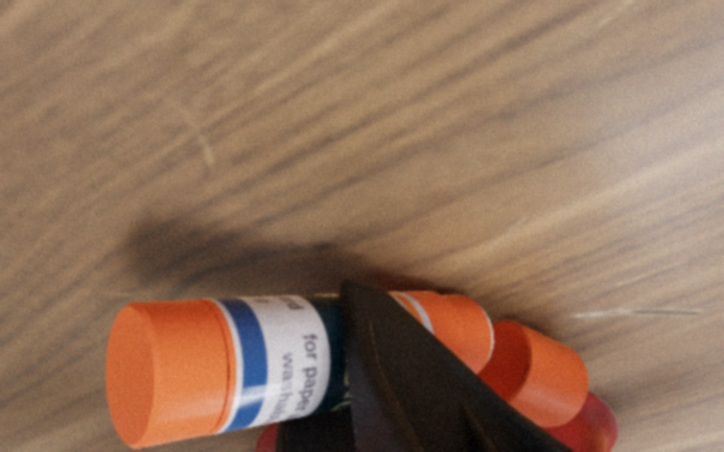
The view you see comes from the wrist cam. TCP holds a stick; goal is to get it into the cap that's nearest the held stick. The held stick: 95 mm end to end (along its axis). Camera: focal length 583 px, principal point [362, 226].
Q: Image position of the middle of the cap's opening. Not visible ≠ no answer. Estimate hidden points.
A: [496, 362]
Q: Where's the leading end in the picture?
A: [465, 335]
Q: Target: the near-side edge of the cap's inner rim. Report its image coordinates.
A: [526, 375]
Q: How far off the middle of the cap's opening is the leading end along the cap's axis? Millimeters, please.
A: 12.4 mm
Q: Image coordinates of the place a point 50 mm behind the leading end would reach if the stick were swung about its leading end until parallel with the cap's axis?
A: [320, 273]
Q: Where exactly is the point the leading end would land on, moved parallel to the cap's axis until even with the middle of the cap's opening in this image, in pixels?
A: [495, 347]
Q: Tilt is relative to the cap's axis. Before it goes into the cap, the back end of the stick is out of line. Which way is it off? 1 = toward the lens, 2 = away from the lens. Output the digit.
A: 1
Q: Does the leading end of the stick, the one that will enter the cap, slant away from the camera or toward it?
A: away
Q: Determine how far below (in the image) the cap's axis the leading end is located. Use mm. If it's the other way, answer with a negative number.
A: -3.8
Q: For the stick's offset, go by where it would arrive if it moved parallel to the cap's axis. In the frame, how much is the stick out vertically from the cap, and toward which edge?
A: 3.8 mm, toward the top edge
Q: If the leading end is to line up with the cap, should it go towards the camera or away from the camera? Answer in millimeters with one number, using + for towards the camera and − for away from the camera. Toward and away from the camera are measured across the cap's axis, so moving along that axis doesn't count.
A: 2.5
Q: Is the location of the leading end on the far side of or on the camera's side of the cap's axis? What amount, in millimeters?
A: far side, 2.5 mm
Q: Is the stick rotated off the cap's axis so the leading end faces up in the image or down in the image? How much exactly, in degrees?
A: up, 18.6°
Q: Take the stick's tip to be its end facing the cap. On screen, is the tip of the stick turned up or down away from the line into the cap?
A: up
